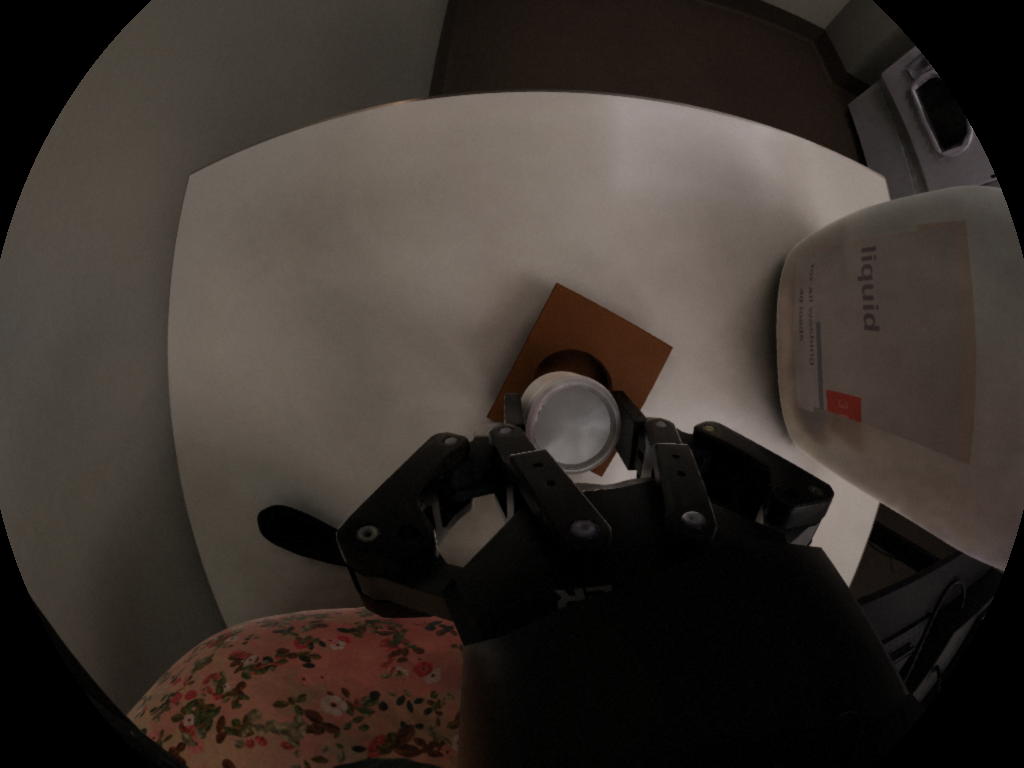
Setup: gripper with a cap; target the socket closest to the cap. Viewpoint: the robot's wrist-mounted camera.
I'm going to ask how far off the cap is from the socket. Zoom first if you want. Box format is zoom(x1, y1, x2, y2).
zoom(480, 310, 670, 500)
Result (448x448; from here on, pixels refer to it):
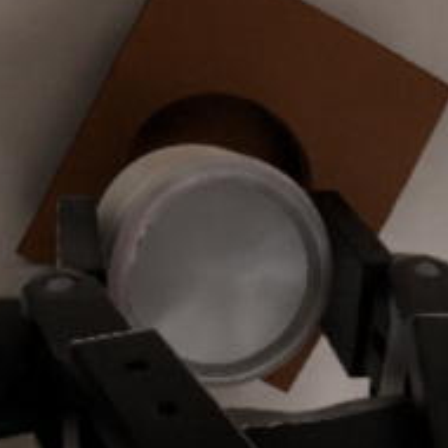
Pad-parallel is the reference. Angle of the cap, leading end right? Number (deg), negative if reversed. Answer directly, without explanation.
1
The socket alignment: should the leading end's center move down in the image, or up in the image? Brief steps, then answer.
Leading end at (193, 252), socket at (215, 192)
Gap along the axis ≈ 23.4 mm
Pushed straight in, it lands at (188, 233)
Its miss has a component of 41.1 px down in the image
Scale that way ≈ 4.26 px/mm
Offset = 41.1 / 4.26 = 9.6 mm
Final answer: Up
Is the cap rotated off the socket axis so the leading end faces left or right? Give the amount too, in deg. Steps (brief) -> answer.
Leading end at (193, 252)
20 mm back along its center line: (209, 273)
If it were straight, that would be at (198, 272)
The difference has a component of 11.2 px right
At about 5.42 px/mm, that's 11.2 / 5.42 = 2.1 mm
Its tail end leans asin(2.1 / 20) = 6° that way, so its leading end points left
Final answer: 6° left
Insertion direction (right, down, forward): [0.09, -0.10, 0.99]
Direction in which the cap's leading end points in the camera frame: [-0.02, -0.11, 0.99]
